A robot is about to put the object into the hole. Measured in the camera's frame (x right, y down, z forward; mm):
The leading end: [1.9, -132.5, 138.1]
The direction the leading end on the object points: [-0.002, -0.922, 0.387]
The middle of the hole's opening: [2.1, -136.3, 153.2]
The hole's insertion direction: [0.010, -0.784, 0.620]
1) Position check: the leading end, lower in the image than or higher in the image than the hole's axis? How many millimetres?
9 mm higher
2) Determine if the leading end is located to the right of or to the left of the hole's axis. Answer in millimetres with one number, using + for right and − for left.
0
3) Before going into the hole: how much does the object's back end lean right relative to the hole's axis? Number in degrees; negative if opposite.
+1
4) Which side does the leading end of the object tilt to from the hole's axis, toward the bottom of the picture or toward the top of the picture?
Up
